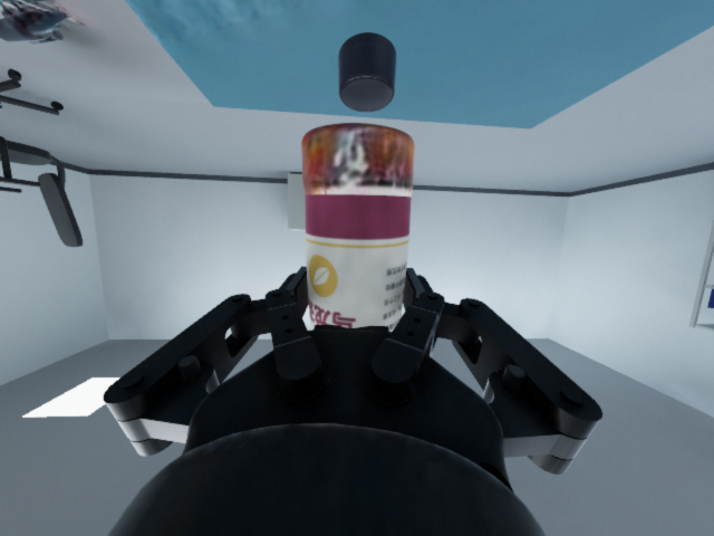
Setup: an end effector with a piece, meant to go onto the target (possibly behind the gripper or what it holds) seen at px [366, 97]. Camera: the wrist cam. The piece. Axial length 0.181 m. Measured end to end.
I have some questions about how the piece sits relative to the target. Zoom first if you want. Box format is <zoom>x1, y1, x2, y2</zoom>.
<zoom>190, 0, 530, 340</zoom>
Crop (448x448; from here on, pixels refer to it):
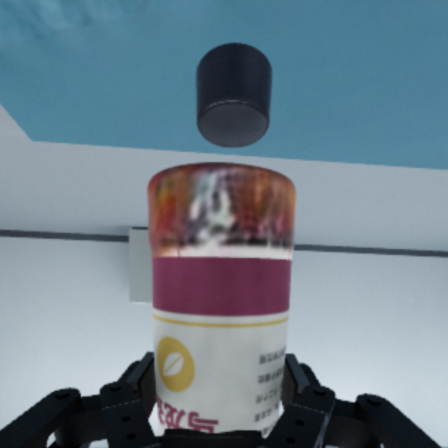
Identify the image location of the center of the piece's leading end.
(221, 182)
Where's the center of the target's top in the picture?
(232, 128)
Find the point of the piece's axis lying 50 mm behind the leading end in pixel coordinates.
(219, 300)
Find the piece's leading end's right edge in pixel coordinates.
(290, 183)
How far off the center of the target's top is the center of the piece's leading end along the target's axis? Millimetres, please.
20.4 mm
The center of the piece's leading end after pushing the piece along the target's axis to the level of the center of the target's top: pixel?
(223, 130)
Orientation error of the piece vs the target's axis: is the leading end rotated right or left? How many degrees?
left, 1°
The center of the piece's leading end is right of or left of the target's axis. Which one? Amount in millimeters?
left, 4.0 mm
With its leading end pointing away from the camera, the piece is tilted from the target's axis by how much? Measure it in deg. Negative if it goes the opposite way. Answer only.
-10
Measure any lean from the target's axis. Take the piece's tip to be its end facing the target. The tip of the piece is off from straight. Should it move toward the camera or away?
away
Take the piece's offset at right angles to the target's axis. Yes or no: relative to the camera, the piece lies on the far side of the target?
Yes
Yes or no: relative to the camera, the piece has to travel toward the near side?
Yes
